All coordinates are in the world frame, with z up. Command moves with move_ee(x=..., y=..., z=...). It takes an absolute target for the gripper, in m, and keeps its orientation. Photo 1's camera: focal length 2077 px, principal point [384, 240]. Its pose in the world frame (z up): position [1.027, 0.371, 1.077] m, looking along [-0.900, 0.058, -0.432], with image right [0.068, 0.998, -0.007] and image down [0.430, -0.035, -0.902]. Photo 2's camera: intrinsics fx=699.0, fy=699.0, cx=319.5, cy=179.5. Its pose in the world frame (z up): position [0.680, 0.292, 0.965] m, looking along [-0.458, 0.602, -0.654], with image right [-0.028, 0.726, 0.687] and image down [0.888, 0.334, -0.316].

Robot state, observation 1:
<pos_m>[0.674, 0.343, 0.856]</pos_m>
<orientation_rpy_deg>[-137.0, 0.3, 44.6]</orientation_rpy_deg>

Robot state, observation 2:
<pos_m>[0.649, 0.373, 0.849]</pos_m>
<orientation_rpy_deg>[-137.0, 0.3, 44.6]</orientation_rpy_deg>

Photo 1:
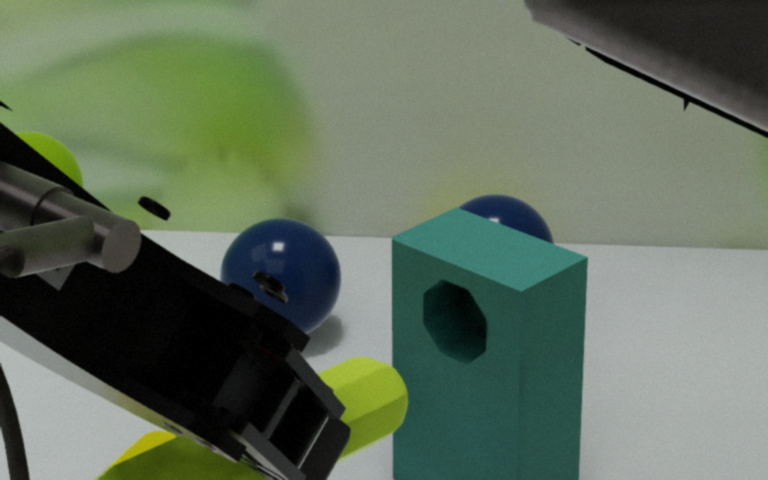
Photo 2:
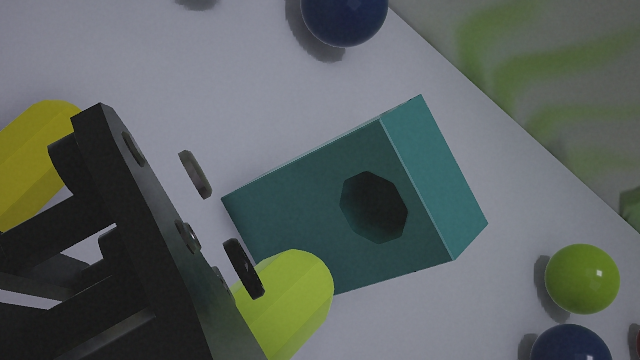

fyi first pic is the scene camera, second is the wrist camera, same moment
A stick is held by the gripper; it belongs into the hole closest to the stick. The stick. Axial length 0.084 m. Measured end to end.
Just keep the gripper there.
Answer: move_ee(x=0.649, y=0.373, z=0.849)

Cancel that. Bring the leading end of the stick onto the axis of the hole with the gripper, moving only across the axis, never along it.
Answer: move_ee(x=0.646, y=0.370, z=0.854)

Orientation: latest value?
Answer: [-137.0, 0.3, 44.6]
